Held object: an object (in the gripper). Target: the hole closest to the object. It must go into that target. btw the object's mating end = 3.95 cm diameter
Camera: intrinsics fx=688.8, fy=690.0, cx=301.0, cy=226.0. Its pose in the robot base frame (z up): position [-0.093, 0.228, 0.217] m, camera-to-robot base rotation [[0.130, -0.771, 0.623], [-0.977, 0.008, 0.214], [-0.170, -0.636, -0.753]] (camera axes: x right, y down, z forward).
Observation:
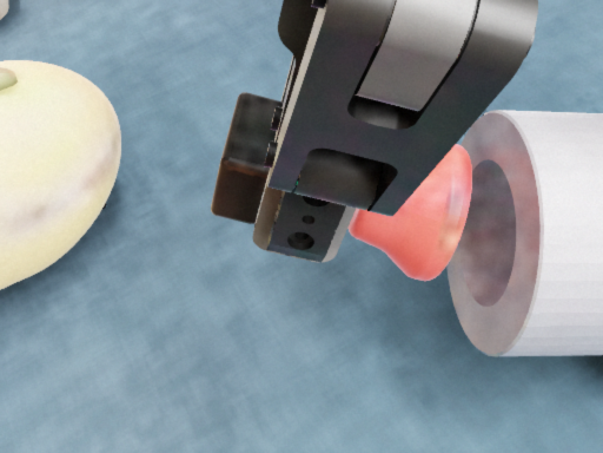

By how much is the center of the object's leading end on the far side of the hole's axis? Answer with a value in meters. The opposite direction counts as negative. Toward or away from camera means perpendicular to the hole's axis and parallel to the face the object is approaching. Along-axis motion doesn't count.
0.005
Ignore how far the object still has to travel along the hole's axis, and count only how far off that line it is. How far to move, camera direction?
5 mm toward the camera.
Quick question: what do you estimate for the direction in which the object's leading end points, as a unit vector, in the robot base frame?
[0.01, -0.92, -0.39]
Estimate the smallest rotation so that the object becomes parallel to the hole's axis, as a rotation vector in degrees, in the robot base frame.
[-7, -4, 10]
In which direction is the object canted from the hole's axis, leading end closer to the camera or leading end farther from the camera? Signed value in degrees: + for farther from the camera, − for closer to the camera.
-1
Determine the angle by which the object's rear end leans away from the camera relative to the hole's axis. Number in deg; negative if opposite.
1
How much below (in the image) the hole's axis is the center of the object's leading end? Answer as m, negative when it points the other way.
-0.005
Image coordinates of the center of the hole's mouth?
(484, 233)
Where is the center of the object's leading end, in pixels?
(445, 214)
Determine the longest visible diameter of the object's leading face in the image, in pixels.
138 px
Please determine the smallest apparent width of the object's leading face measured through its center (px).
42 px
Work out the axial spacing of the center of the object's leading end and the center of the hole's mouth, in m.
0.009 m
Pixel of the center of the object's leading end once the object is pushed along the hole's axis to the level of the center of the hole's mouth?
(477, 215)
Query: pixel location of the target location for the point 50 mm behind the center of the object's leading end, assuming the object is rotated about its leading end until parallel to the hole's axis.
(270, 212)
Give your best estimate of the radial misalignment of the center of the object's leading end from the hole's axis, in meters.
0.007 m
